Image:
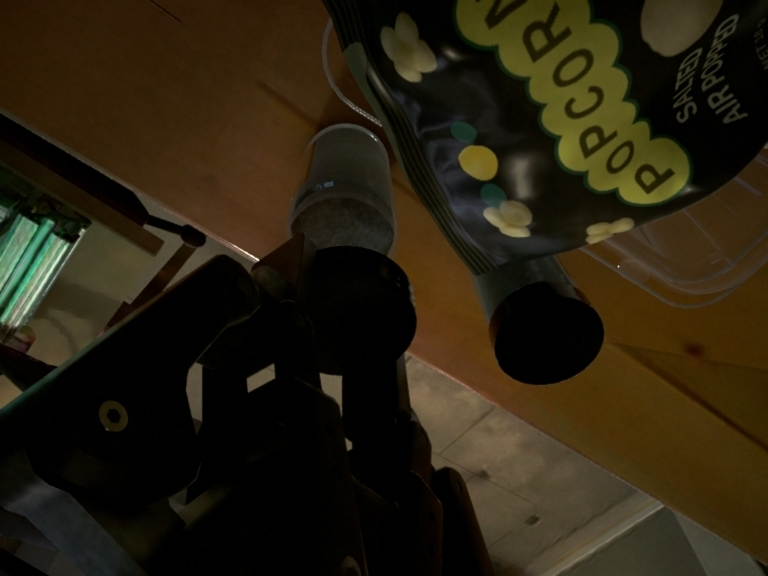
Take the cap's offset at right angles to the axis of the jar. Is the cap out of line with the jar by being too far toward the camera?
No
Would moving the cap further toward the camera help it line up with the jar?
Yes
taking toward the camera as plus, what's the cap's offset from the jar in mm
-6.8 mm
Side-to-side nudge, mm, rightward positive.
-2.2 mm
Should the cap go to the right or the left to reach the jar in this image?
The left
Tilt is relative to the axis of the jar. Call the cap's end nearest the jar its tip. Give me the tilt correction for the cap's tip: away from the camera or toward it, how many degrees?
Away from the camera, 7°
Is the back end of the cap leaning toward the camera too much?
No
